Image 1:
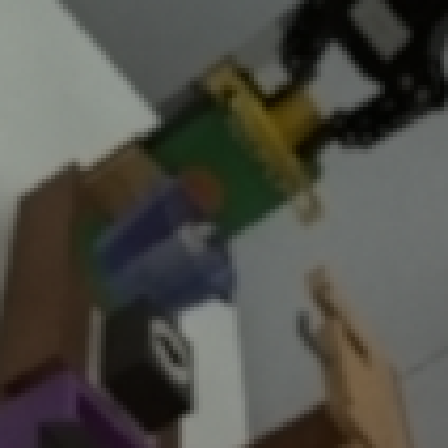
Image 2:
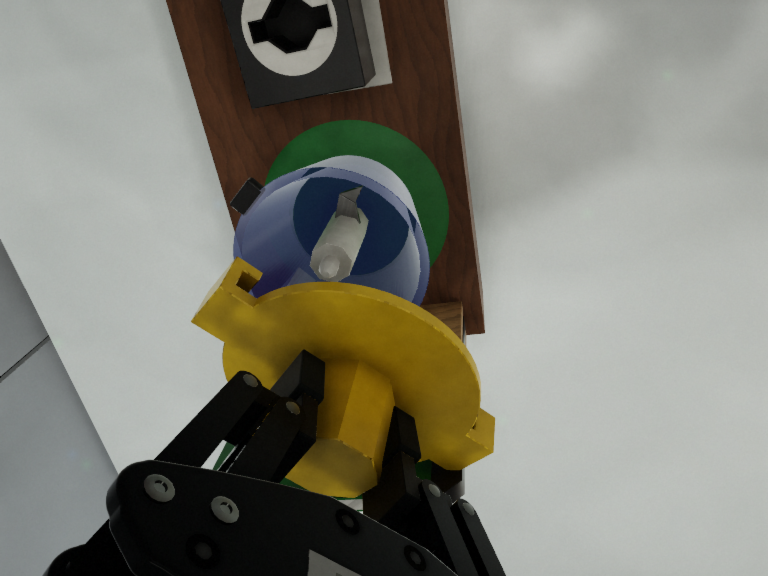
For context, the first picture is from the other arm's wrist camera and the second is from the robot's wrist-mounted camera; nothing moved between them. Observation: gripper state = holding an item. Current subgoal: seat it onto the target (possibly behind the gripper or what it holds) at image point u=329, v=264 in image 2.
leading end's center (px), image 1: [256, 153]
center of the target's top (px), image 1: [200, 234]
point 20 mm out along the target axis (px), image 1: [233, 212]
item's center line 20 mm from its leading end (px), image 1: [289, 129]
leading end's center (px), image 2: [357, 356]
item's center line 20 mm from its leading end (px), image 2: [341, 413]
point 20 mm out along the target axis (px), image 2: [317, 291]
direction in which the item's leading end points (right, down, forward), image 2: [0.17, -0.65, 0.74]
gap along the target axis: 44.2 mm
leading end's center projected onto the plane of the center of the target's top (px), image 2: [378, 286]
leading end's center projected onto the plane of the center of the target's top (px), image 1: [182, 202]

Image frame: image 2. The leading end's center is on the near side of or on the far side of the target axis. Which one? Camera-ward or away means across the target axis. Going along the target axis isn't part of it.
far side

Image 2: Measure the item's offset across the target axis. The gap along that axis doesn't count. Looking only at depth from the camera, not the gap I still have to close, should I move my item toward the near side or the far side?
Toward the near side.

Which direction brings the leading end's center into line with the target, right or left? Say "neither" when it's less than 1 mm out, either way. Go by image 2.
left

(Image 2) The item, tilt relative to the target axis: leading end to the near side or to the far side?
near side

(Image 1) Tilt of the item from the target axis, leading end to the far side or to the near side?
near side

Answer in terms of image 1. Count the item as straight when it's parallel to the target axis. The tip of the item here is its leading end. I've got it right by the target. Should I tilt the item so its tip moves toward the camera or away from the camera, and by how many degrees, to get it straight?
Tip away from the camera, 15°
